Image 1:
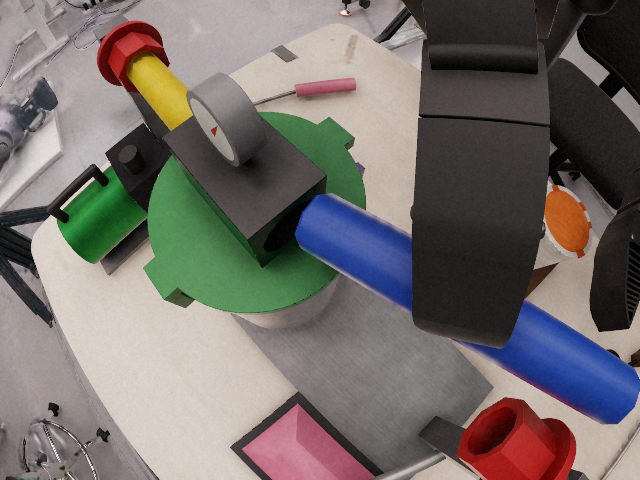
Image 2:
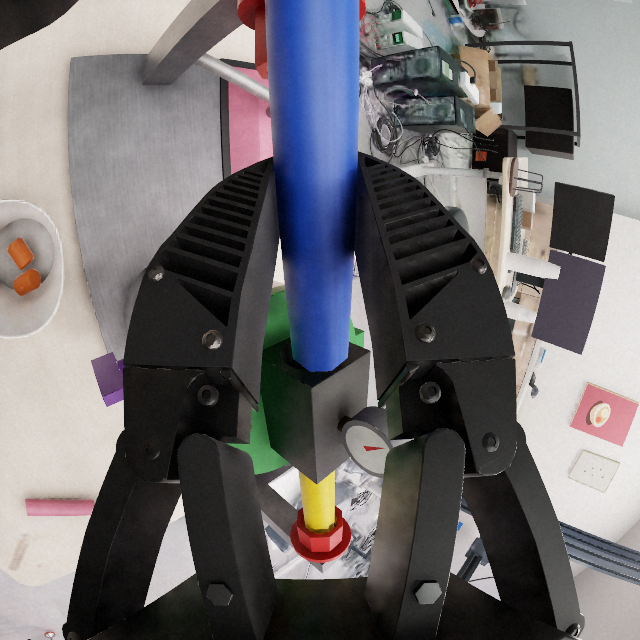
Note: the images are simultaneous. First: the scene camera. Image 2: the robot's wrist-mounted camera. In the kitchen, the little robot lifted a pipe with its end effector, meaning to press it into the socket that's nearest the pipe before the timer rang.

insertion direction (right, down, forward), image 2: [0.02, 0.91, 0.42]
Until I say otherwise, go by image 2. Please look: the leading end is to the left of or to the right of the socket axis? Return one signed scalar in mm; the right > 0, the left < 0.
3.4
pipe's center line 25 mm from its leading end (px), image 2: (319, 305)
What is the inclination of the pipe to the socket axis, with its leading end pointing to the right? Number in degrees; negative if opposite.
0
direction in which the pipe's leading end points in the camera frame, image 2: [0.02, 0.75, 0.66]
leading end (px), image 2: (320, 352)
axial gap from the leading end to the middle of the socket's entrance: 6.9 mm
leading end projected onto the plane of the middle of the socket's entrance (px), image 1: (300, 206)
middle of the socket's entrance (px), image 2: (312, 352)
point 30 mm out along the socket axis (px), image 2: (310, 290)
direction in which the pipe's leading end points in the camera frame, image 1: [-0.81, -0.47, 0.36]
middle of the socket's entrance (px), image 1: (291, 226)
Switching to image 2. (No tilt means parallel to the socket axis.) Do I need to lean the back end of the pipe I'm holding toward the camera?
No.
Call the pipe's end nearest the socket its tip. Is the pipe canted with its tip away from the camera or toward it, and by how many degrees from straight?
Tip away from the camera, 16°
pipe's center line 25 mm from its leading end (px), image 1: (370, 250)
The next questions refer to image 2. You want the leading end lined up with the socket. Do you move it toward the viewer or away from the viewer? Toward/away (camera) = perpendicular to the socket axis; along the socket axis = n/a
away
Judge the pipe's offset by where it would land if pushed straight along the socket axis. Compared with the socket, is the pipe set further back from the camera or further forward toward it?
Further forward
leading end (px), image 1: (312, 218)
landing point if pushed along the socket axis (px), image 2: (320, 366)
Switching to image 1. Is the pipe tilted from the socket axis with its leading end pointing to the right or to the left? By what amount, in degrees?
14 degrees left
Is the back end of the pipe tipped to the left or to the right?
right
